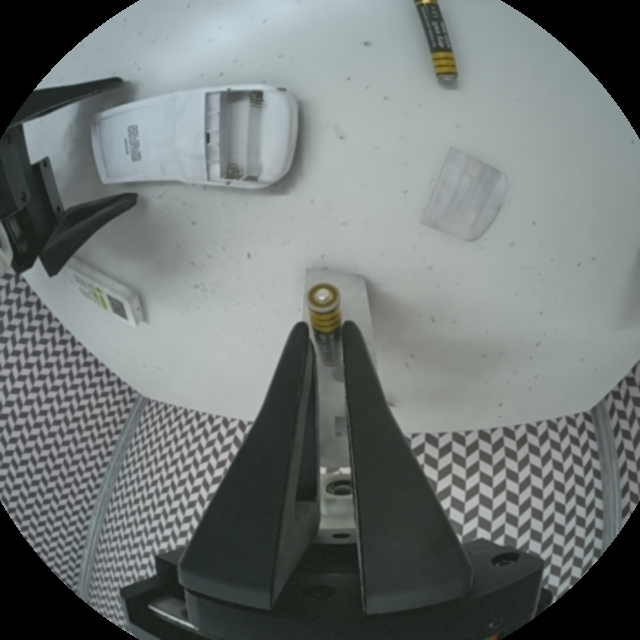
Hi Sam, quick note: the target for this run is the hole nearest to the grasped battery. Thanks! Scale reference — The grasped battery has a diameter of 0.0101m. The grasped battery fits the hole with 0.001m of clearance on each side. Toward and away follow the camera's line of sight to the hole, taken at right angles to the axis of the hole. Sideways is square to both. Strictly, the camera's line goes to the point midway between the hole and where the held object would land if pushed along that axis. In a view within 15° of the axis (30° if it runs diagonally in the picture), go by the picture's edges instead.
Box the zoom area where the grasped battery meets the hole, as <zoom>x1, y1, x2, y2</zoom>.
<zoom>270, 270, 390, 390</zoom>
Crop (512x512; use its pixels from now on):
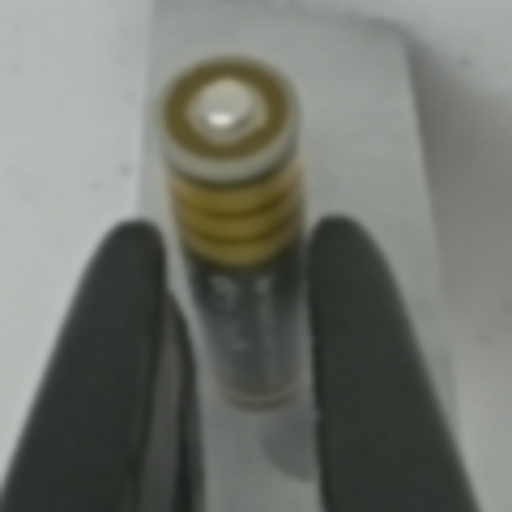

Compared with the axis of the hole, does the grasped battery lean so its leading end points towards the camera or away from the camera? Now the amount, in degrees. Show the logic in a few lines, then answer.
Leading end at [260, 370]
30 mm back along its center line: [239, 210]
If it were straight, that would be at [325, 171]
The difference has a component of 57.8 px towards the camera
At about 9.58 px/mm, that's 57.8 / 9.58 = 6.0 mm
Its back end leans asin(6.0 / 30) = 12° that way, so its leading end points away from the camera
So: Away, 12°

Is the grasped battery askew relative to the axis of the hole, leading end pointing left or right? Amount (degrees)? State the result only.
Right, 9°

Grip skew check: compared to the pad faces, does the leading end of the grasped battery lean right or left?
Left
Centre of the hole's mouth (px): [312, 432]
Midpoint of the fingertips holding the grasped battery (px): [246, 261]
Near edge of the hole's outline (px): [294, 478]
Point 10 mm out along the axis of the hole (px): [333, 384]
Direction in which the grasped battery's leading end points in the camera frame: [0.09, 0.53, 0.84]
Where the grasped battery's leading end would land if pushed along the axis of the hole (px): [246, 411]
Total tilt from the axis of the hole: 15°
